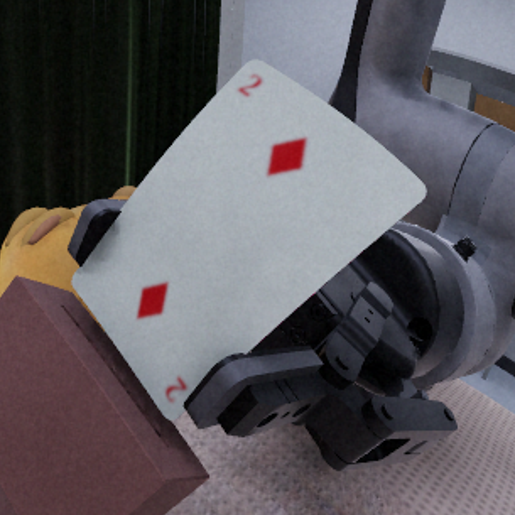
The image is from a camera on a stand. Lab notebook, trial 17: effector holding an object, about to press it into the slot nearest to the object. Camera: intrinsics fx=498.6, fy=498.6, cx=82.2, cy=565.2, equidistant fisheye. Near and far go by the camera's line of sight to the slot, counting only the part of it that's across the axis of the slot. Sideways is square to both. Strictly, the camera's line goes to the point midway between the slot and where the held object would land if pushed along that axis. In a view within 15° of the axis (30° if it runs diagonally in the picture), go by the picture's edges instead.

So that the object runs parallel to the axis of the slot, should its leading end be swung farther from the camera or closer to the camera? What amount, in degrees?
Closer, 8°

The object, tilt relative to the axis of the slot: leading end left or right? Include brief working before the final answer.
Leading end at (116, 345)
50 mm back along its center line: (235, 212)
If it were straight, that would be at (241, 217)
The difference has a component of 6.8 px left
At about 4.12 px/mm, that's 6.8 / 4.12 = 1.7 mm
Its back end leans asin(1.7 / 50) = 2° that way, so its leading end points right
Answer: Right

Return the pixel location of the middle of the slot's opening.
(111, 368)

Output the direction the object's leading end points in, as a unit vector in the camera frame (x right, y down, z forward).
[-0.53, 0.43, 0.74]

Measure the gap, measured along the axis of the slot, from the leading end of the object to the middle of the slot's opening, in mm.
6.4 mm

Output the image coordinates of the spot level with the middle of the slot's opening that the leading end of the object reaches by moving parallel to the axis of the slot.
(102, 361)
